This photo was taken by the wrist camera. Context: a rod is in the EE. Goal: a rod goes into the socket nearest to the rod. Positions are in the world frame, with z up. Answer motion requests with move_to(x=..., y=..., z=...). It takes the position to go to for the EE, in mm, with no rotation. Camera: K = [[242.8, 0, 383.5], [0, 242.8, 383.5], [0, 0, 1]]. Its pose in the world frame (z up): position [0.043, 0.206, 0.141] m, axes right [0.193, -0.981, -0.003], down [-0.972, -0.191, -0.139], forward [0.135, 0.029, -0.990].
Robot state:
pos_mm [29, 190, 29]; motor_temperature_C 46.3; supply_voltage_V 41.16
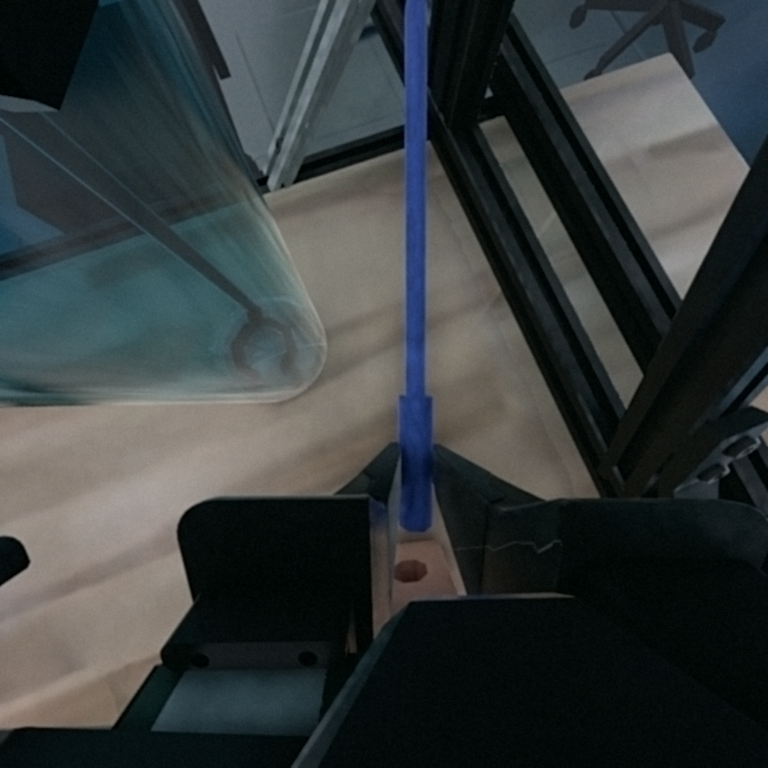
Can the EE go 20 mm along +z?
move_to(x=29, y=190, z=49)

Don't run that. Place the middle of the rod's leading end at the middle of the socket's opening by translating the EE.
move_to(x=7, y=188, z=25)
